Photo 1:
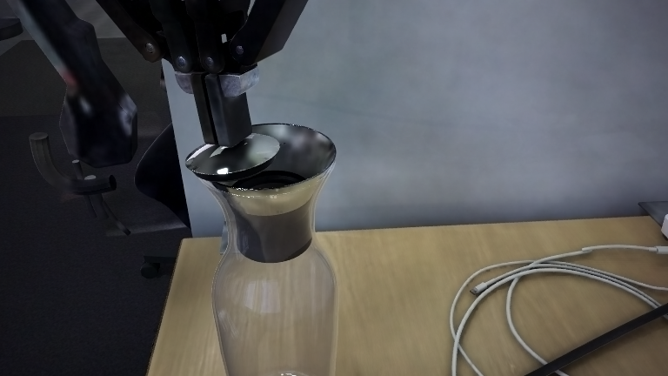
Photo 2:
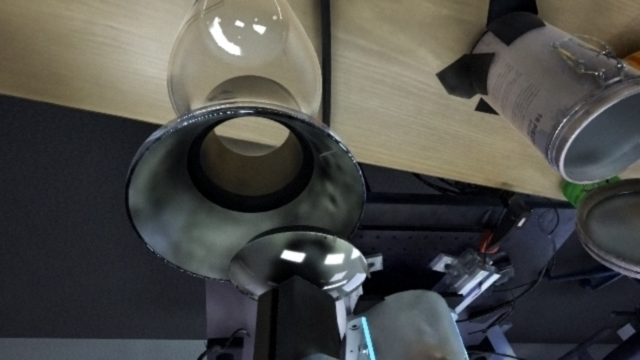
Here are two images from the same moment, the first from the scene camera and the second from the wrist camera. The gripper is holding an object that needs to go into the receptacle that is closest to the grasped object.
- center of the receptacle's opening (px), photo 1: (265, 153)
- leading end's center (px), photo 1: (235, 164)
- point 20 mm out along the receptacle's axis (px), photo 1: (263, 122)
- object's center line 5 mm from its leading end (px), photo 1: (233, 156)
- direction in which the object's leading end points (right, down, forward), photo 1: [0.12, 0.88, 0.46]
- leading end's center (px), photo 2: (298, 258)
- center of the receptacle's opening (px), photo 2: (251, 213)
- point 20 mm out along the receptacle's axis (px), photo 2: (252, 257)
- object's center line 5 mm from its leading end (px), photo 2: (298, 269)
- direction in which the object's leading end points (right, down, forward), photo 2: [-0.04, -0.68, 0.73]
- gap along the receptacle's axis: 5 mm
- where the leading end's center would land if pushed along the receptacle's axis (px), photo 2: (297, 248)
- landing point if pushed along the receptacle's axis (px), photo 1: (236, 173)
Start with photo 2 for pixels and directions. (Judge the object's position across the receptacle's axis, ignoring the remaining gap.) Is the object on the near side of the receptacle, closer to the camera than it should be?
No
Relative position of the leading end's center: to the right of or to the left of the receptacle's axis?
right
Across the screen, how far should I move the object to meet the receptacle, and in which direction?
16 mm to the left
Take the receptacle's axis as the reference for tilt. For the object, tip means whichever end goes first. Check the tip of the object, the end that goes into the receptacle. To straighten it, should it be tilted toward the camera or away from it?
Away from it
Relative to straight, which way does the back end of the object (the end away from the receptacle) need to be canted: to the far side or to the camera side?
Camera side
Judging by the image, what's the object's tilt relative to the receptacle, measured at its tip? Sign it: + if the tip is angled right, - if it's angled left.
7°
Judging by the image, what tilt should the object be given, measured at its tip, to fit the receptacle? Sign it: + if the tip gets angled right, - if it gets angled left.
-7°
